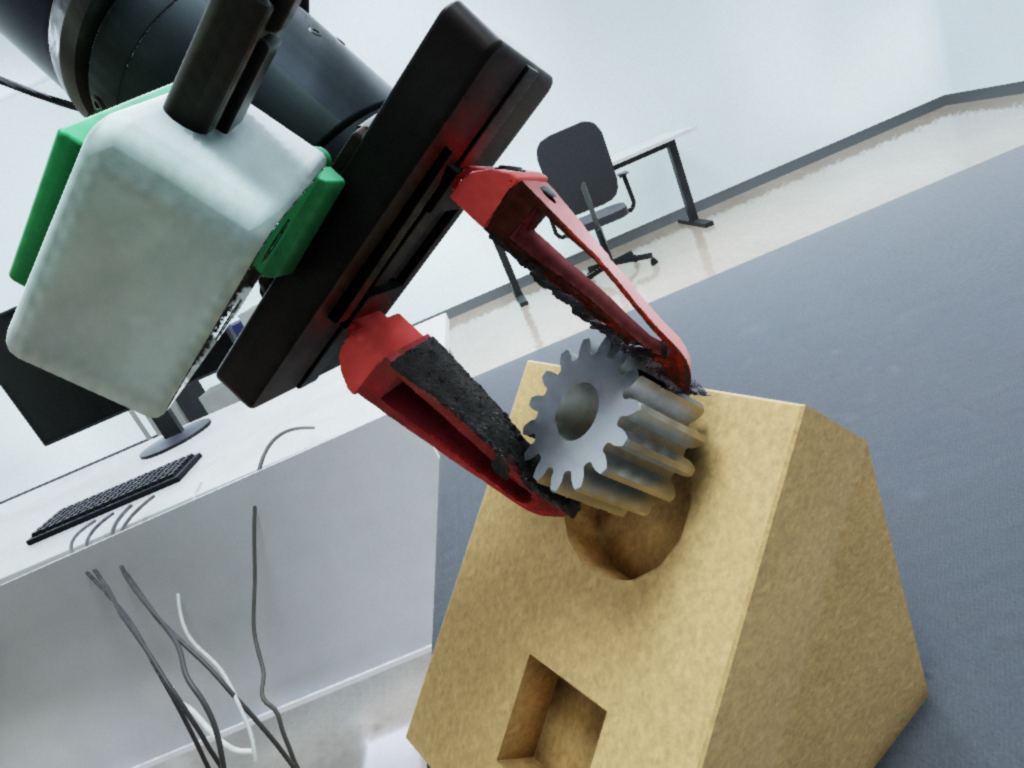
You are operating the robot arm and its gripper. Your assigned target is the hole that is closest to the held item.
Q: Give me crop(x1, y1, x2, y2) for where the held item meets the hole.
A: crop(370, 100, 880, 610)
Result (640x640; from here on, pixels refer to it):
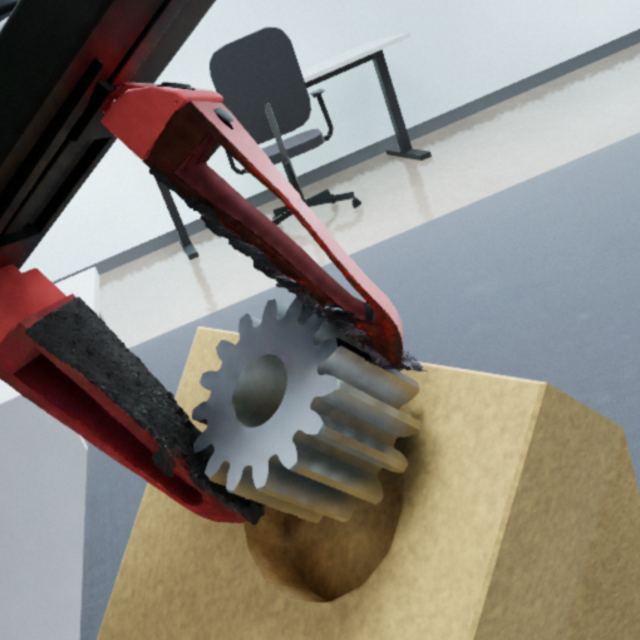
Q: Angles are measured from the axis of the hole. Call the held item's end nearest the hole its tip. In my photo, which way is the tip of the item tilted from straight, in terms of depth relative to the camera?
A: Toward the camera
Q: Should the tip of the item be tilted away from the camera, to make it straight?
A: Yes
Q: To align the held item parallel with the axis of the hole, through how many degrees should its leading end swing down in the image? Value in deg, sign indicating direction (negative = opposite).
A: -3
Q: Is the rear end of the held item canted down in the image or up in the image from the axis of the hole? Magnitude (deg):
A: up, 3°
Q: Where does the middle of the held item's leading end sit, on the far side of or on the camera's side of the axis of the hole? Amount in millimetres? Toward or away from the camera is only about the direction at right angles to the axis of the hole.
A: camera's side, 3.6 mm
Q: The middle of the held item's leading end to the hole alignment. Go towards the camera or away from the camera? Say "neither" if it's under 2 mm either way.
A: away
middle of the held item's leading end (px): (340, 428)
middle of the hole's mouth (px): (315, 499)
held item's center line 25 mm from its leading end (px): (259, 391)
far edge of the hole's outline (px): (249, 473)
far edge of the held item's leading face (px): (278, 412)
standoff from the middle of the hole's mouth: 3.7 mm
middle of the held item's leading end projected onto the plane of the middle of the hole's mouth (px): (350, 432)
